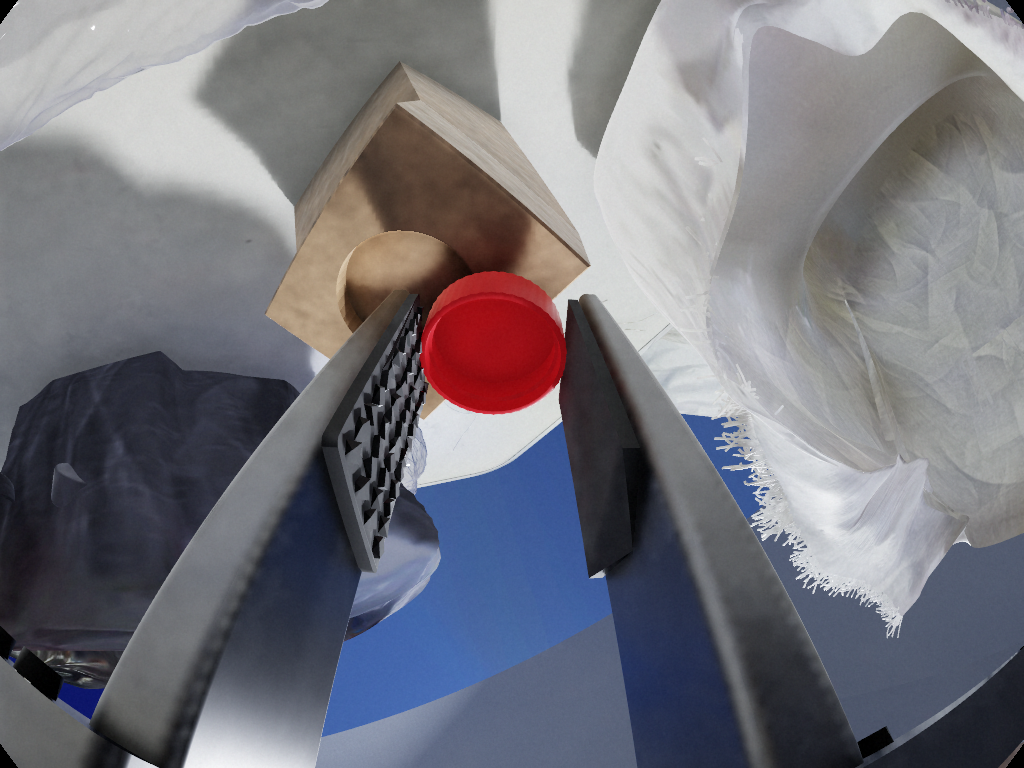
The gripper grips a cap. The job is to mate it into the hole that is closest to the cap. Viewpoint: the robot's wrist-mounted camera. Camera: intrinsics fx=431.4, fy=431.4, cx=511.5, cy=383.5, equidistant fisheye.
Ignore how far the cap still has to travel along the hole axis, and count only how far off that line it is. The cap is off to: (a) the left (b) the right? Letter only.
b
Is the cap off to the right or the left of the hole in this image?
The right
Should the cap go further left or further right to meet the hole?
left
